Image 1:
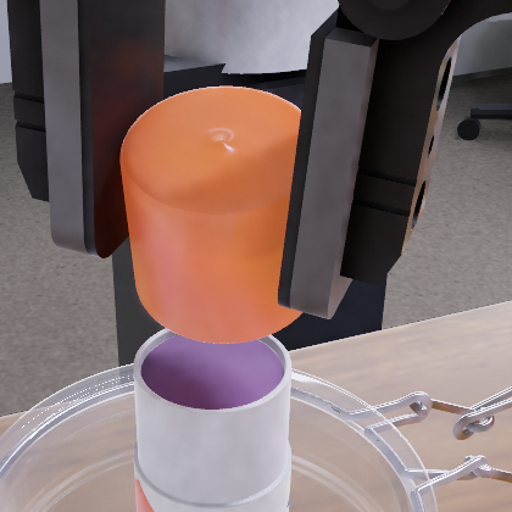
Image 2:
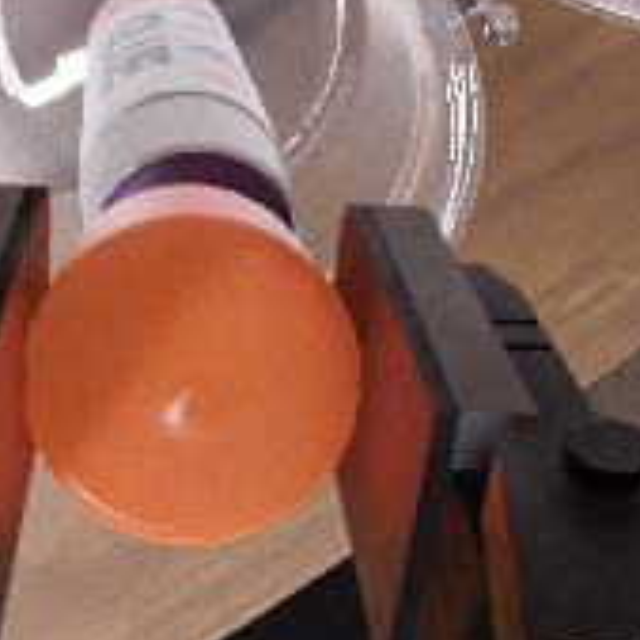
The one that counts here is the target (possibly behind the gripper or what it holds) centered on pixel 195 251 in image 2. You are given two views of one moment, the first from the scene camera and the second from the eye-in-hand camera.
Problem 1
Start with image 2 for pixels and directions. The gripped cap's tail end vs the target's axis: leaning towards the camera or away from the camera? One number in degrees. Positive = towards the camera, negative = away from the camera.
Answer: 16
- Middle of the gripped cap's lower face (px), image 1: [226, 273]
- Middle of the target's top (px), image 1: [212, 362]
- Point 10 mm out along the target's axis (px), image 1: [212, 310]
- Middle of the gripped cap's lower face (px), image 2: [186, 323]
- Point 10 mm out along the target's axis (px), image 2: [202, 289]
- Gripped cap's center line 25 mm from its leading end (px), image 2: [193, 390]
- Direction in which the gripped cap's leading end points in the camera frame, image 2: [-0.06, -0.17, 0.98]
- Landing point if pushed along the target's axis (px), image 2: [176, 255]
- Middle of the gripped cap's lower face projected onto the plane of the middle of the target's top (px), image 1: [225, 363]
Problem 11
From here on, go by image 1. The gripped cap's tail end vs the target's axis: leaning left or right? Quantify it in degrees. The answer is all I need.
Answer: Left, 2°
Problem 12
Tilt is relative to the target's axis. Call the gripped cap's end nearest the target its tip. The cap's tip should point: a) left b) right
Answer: a
